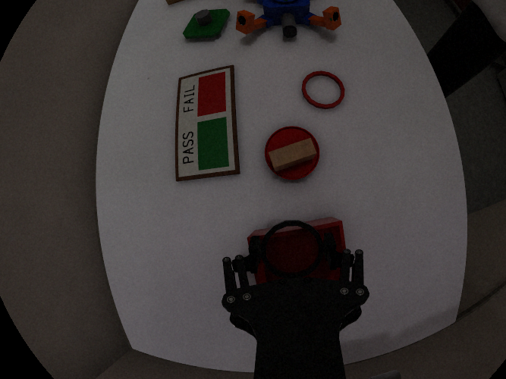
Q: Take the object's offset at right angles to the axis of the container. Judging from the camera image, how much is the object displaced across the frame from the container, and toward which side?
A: 5.5 mm toward the left
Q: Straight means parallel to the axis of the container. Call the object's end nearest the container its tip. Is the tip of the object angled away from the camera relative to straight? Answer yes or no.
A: no
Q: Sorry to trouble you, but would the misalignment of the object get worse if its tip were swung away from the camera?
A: No
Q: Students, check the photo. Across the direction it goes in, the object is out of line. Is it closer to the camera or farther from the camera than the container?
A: Closer
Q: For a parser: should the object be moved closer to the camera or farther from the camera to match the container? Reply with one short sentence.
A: It should be moved farther from the camera.
